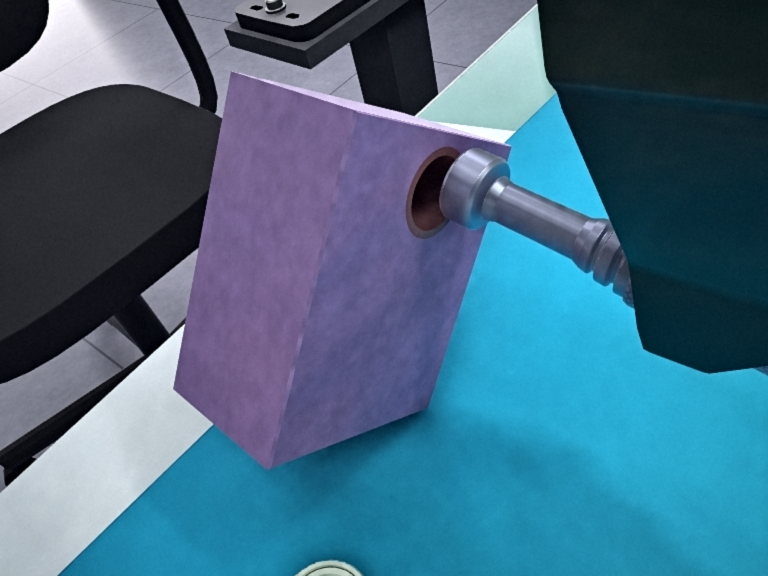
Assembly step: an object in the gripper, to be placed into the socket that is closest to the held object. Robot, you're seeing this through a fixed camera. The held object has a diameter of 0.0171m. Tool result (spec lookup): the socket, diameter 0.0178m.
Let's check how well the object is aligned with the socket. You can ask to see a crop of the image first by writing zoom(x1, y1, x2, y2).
zoom(400, 30, 720, 350)
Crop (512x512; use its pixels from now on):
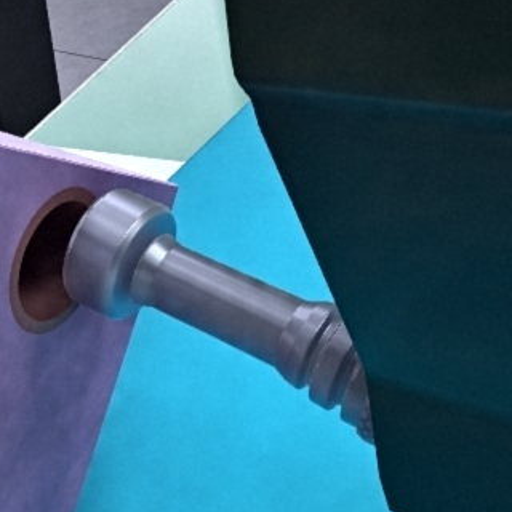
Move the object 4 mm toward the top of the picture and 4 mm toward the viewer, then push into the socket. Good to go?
No. That move goes the wrong way. Tilt the object's tail end 4° toward the top of the picture and 5° toward the viewer, pivoting on its leading end. Move the object 4 mm toward the bottom of the picture and 4 mm toward the viewer. Then slide it straight in.
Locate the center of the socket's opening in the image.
(58, 262)
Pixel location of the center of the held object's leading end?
(96, 243)
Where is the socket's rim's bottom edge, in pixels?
(36, 321)
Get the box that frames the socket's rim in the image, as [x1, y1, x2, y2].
[18, 200, 96, 321]
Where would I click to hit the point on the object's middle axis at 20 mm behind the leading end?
(217, 300)
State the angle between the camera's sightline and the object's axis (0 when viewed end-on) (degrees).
64
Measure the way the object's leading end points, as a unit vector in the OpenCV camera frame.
[-0.76, -0.46, 0.47]
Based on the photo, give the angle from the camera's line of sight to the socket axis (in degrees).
57
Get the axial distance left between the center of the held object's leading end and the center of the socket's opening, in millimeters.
2
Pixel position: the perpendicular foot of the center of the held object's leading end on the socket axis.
(72, 267)
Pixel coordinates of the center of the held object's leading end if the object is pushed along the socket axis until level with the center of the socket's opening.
(82, 238)
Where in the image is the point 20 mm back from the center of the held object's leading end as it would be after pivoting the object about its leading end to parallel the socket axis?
(218, 287)
